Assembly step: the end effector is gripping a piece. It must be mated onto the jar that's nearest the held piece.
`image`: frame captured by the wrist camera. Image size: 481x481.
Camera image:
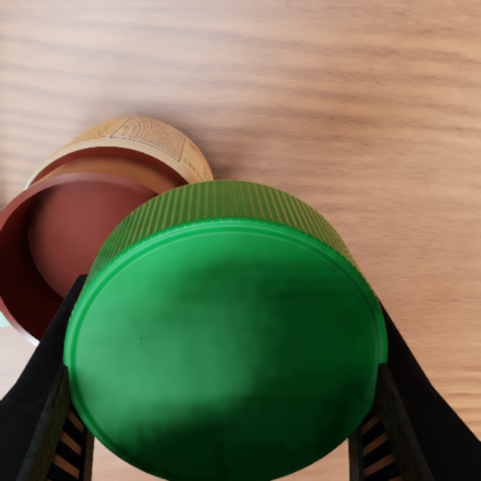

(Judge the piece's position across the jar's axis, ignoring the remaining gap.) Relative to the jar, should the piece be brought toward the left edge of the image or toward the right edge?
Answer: It should be brought toward the left edge.

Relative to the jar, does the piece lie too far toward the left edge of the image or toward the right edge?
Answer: It lies too far toward the right edge.
